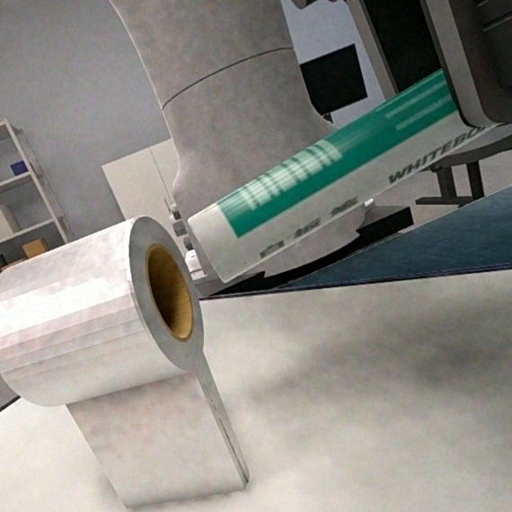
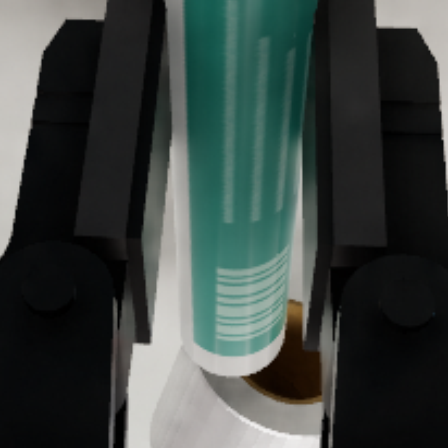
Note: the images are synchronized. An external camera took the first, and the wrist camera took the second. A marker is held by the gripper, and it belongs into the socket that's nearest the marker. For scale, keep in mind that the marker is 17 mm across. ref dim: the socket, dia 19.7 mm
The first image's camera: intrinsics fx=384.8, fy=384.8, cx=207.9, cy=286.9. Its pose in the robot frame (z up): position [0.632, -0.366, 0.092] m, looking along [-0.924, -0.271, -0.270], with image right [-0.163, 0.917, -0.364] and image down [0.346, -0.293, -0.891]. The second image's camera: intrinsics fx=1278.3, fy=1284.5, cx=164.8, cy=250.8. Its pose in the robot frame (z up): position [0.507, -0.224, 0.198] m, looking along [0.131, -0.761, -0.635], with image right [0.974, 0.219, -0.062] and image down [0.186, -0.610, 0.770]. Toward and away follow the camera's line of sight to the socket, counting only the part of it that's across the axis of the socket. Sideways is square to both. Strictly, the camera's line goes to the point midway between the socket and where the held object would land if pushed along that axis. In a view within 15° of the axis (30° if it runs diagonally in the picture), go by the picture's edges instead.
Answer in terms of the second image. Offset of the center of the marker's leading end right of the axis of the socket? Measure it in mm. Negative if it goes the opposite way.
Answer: -10
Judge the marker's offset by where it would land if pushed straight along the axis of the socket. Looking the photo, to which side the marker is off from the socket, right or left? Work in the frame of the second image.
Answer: Left
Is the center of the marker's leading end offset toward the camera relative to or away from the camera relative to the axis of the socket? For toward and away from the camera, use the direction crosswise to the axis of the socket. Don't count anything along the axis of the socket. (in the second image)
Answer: Toward
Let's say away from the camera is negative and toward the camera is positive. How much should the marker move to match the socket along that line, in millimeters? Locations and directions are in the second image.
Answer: -7 mm
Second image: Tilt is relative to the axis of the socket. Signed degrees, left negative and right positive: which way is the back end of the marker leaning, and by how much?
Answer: -10°
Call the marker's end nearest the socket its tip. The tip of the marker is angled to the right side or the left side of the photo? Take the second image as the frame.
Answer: It is angled to the right side.
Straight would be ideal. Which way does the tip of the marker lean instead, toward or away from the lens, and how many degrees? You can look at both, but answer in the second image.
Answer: Away from the lens, 13°
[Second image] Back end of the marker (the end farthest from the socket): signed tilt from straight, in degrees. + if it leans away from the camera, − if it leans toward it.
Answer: -13°
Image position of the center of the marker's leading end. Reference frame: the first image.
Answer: [205, 251]
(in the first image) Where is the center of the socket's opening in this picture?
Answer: [171, 291]
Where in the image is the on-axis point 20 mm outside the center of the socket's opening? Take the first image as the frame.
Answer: [262, 262]
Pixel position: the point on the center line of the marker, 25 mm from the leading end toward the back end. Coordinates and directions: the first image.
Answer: [300, 195]
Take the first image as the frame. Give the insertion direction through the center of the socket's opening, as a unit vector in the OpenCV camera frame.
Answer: [-0.92, 0.29, 0.27]
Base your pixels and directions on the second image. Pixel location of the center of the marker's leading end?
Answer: [232, 330]
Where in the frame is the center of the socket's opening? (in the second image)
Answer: [288, 349]
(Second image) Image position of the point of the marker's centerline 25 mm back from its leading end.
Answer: [234, 251]
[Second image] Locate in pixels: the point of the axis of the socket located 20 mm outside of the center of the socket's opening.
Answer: [325, 279]
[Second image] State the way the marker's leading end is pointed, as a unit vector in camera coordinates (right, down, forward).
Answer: [0.03, 0.51, 0.86]
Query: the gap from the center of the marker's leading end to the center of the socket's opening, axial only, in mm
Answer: 7
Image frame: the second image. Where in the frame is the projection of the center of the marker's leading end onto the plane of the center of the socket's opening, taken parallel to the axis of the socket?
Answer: [221, 354]
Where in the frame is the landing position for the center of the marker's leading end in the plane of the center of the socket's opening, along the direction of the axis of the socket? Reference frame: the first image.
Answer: [178, 261]
